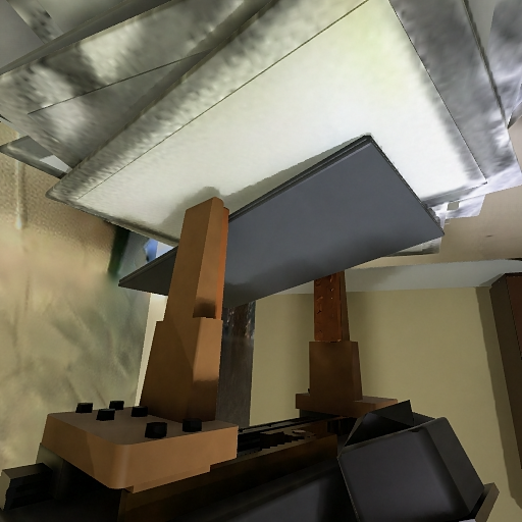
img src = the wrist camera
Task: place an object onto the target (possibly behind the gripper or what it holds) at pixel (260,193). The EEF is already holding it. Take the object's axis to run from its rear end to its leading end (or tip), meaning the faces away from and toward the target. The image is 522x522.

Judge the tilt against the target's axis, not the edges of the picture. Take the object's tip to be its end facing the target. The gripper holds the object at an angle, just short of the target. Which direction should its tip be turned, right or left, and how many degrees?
Right, 7 degrees

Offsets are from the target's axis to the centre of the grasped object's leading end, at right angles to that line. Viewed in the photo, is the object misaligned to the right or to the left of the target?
Right

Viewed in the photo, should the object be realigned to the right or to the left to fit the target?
Left

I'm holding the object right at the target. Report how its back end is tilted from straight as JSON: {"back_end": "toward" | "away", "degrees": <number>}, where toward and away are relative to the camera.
{"back_end": "toward", "degrees": 6}

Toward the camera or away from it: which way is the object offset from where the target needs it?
Away

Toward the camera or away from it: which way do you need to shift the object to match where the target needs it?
Toward

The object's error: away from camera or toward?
Away from the camera.
